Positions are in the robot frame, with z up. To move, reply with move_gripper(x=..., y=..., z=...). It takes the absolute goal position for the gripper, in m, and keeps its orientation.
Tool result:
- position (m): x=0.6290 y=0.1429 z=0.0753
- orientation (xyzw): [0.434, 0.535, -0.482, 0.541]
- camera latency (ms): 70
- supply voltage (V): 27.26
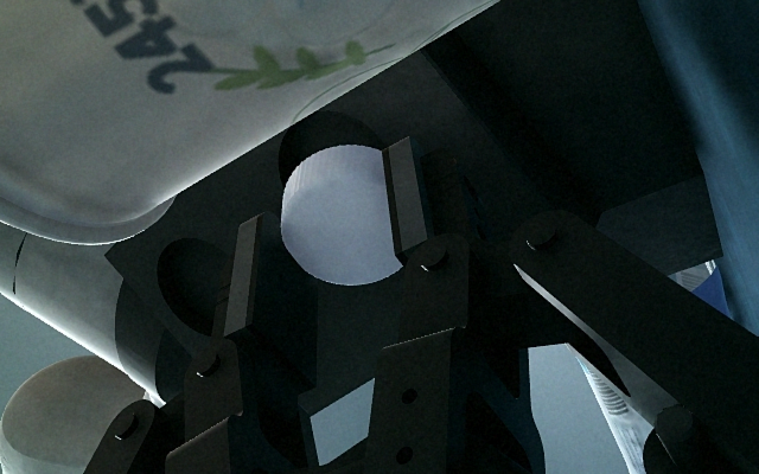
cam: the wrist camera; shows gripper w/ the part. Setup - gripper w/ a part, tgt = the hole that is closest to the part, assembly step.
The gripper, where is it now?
x=0.6290 y=0.1429 z=0.0753
